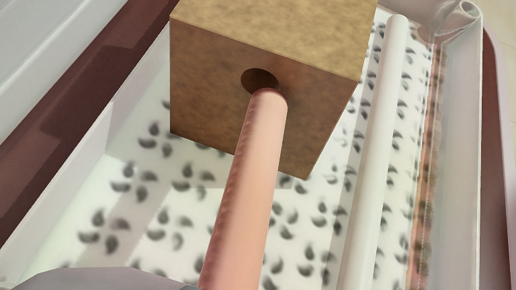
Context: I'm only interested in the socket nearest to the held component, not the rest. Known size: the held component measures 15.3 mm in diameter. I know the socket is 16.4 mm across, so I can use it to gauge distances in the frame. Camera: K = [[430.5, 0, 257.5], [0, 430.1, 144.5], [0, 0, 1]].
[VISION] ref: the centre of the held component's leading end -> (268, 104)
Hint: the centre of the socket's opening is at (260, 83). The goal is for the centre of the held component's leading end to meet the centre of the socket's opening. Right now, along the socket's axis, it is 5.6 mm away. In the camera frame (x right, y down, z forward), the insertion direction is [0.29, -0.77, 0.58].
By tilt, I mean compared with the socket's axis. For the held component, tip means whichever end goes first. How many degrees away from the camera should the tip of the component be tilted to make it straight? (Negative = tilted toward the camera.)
-15°
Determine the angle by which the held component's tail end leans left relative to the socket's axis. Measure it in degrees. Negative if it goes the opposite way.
-5
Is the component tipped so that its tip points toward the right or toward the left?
Its tip points toward the left.
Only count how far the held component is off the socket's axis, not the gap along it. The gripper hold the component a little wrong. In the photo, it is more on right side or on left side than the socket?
Right side
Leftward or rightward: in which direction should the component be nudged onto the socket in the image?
Leftward
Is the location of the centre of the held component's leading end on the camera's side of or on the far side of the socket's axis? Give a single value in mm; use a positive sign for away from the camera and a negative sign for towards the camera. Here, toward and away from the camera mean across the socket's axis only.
2.9
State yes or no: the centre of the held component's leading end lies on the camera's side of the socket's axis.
No
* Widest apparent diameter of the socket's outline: 41 px
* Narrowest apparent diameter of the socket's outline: 28 px
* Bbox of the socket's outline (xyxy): [240, 68, 279, 98]
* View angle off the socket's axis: 47°
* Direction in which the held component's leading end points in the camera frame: [0.15, -0.64, 0.76]
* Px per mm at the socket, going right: 2.5
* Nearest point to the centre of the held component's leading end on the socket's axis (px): (255, 93)
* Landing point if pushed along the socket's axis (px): (272, 94)
